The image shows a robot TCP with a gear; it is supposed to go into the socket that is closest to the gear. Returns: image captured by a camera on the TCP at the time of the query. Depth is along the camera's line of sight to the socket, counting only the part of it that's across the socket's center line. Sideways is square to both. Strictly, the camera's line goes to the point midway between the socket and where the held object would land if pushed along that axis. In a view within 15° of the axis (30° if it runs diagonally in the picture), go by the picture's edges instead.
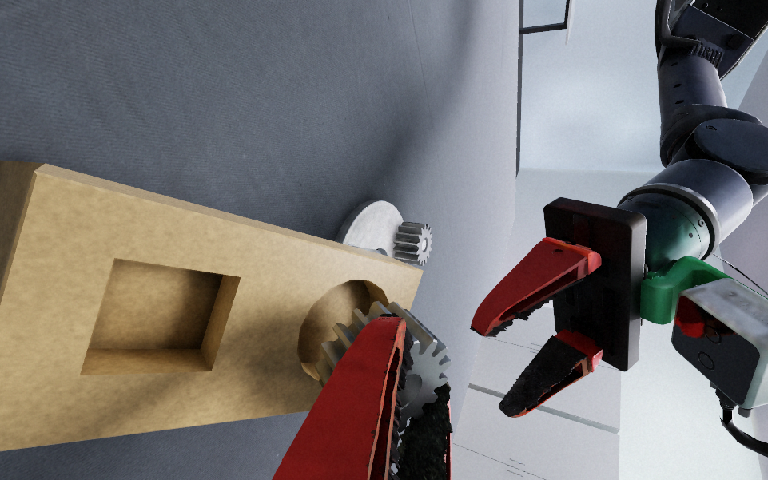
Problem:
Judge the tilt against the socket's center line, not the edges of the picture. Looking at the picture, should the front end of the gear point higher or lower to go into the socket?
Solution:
lower
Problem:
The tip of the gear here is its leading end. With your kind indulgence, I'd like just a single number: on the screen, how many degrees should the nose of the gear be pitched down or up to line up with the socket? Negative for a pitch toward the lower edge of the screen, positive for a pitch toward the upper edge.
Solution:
-10.6°
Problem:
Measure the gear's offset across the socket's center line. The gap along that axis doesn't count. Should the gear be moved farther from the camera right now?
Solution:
No
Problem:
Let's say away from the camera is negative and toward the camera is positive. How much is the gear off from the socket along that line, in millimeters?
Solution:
-4.2 mm
